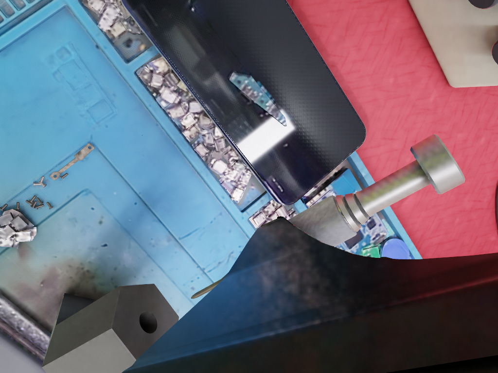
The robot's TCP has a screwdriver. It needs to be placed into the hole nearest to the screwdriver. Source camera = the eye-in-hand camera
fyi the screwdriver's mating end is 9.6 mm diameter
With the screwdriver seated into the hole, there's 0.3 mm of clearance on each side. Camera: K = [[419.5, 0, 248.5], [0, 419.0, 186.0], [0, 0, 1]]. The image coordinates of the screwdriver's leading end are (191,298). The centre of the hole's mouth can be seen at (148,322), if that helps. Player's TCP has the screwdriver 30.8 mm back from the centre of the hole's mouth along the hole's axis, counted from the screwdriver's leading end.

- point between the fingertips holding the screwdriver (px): (303,238)
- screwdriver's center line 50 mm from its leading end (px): (294,241)
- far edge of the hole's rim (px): (155,318)
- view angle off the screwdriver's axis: 56°
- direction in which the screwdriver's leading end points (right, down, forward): [-0.80, 0.50, 0.33]
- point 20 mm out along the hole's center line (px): (179,305)
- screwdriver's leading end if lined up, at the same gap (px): (198,295)
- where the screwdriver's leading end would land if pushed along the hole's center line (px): (140,325)

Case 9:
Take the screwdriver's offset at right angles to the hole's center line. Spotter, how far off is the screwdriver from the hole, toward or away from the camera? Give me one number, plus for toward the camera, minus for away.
+4.8 mm

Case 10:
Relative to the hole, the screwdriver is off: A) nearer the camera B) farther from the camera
A

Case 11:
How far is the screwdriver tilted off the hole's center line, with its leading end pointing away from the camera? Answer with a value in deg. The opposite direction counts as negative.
-5
